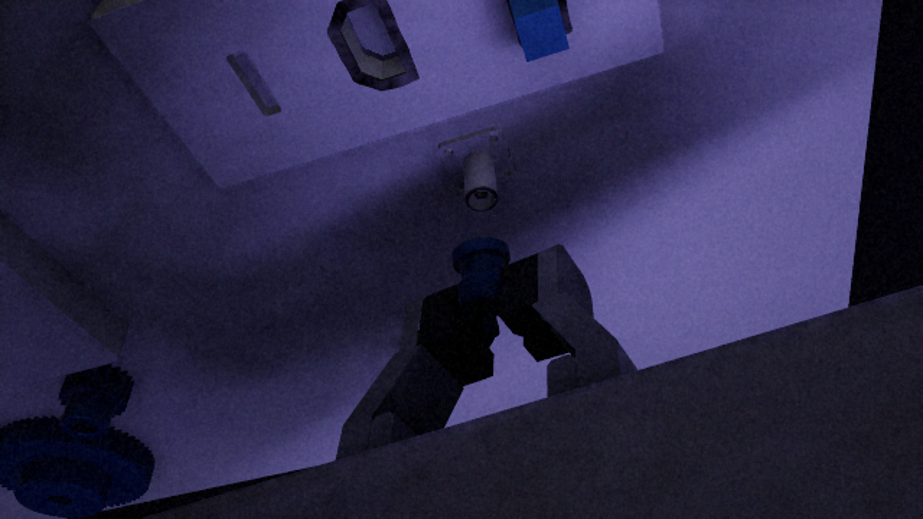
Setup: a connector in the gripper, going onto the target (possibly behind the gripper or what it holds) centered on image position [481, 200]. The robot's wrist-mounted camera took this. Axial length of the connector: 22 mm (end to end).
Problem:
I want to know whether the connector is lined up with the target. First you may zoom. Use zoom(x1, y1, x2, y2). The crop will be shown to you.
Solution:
zoom(310, 120, 570, 380)
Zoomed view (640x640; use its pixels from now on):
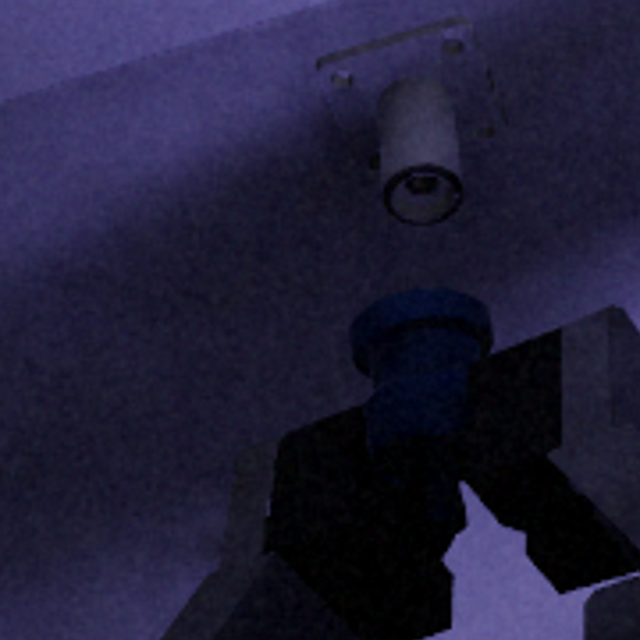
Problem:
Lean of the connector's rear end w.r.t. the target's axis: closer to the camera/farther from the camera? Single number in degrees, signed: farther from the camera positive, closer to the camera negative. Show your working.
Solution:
If it were straight, the connector would be seen about 46° from end-on
It's seen about 59° from end-on
Its rear end leans 59 - 46 = 13° farther from the camera, so its leading end points closer to the camera
=> 13
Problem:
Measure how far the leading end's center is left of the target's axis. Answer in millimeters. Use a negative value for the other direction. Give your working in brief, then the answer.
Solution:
Leading end at x=419, y=323, target at x=423, y=198
Gap along the axis ≈ 17.8 mm
Pushed straight on, it lands at x=408, y=199
Its miss has a component of 15.5 px left
Scale that way ≈ 9.7 px/mm
Offset = 15.5 / 9.7 = 1.6 mm
=> 1.6
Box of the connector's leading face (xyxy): [347, 285, 489, 359]
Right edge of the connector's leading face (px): x=490, y=314
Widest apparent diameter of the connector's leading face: 143 px
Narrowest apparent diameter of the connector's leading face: 73 px
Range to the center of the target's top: 18.0 cm
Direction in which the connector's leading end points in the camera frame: [-0.11, -0.86, 0.50]
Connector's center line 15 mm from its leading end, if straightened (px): x=429, y=442
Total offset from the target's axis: 1.6 mm
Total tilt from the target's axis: 13°
